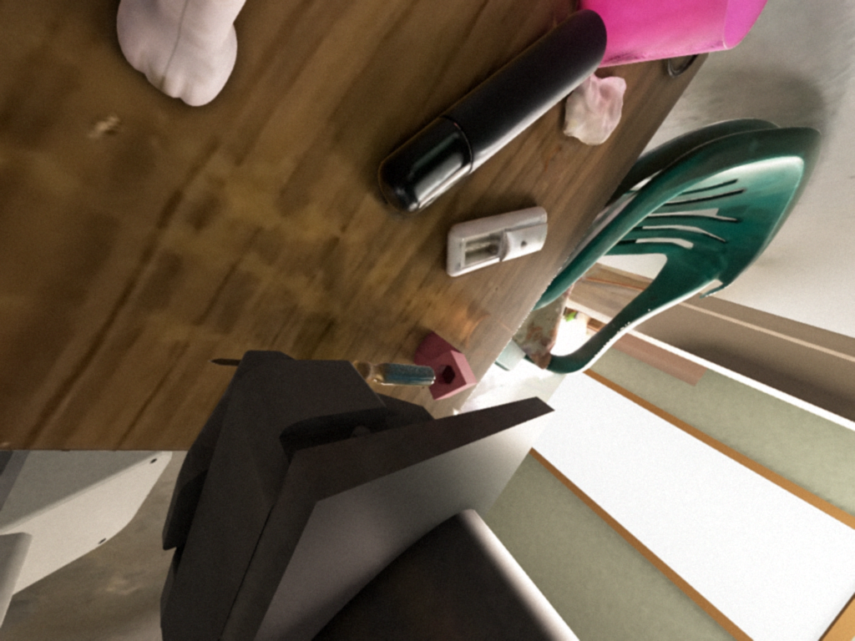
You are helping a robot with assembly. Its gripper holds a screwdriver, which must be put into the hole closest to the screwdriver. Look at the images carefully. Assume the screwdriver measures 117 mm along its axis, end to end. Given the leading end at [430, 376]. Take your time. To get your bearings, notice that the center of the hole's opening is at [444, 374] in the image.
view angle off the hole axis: 18 degrees
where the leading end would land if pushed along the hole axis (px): [442, 376]
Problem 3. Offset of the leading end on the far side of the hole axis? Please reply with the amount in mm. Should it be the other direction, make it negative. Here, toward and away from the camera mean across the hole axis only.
2.1
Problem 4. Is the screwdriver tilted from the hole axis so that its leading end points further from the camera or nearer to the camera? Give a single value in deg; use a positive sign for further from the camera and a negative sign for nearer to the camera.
-27
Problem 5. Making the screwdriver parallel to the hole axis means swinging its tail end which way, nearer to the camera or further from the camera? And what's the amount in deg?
nearer, 27 degrees
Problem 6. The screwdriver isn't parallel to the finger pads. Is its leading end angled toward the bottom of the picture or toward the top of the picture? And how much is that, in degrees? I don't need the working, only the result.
0 degrees
